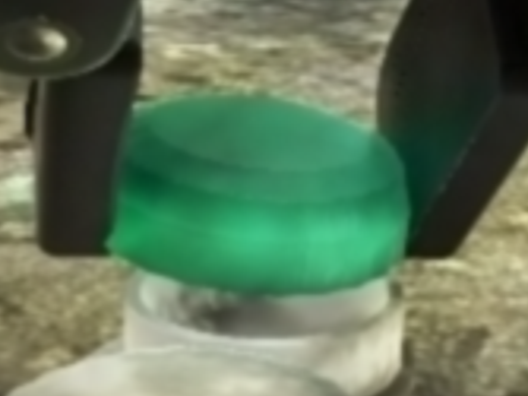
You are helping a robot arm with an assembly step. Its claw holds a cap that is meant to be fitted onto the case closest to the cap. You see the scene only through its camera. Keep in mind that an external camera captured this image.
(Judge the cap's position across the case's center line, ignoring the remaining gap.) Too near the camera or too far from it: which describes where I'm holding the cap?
Too far from it.

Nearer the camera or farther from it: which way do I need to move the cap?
Nearer the camera.

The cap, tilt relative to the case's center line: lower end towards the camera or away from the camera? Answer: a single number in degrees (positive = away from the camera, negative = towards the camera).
+3

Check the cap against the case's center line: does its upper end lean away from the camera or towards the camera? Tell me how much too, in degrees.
3 deg towards

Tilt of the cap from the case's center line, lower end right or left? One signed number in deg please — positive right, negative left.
-6

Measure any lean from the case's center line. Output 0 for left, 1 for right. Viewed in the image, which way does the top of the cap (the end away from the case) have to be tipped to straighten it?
0

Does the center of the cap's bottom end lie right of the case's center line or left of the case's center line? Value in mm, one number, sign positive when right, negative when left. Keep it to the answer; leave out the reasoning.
-1.8

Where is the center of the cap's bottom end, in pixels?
x=248, y=227

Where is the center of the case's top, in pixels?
x=265, y=286

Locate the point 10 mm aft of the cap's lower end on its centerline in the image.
x=259, y=133

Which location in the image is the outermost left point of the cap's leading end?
x=85, y=210

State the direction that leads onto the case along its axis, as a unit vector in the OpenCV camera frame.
[-0.05, 0.95, 0.30]

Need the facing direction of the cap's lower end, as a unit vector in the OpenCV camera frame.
[-0.15, 0.93, 0.34]

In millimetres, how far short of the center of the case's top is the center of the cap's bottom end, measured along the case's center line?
4.1 mm

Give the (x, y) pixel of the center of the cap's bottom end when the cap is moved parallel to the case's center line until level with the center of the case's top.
x=247, y=265

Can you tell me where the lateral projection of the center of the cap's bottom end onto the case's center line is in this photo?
x=266, y=246
